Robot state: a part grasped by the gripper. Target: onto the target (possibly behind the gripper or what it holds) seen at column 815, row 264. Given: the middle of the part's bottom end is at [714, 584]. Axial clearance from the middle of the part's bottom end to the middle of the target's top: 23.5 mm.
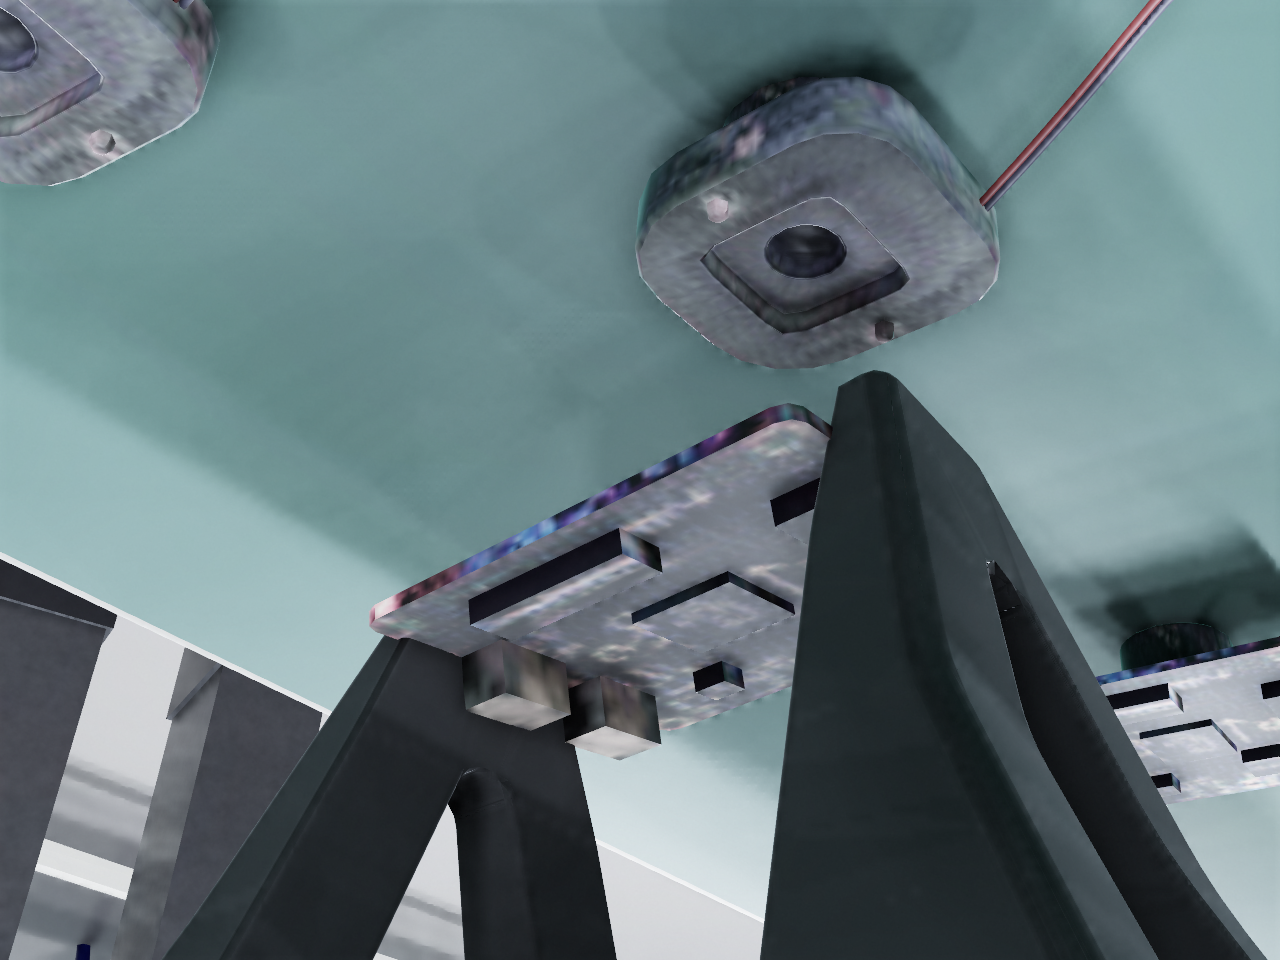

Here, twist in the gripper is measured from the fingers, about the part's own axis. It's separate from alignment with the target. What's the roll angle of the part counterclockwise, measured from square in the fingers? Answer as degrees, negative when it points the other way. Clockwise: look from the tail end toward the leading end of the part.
0.9

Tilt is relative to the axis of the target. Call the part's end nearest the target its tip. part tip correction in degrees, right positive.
10.4

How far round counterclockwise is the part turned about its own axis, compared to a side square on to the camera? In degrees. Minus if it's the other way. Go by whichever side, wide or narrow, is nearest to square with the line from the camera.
31.3

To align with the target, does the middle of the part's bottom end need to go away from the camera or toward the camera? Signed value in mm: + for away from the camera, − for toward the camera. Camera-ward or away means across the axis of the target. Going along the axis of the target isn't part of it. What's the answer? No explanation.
-10.3

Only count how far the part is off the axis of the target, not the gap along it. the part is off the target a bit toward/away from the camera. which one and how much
away, 10.3 mm

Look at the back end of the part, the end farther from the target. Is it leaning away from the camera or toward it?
Away

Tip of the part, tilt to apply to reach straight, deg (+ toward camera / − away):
-3.3°
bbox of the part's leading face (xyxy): [360, 387, 1041, 713]
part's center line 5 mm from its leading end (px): [724, 643]
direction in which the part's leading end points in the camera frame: [-0.12, -0.86, 0.50]
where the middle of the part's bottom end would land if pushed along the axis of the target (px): [724, 344]
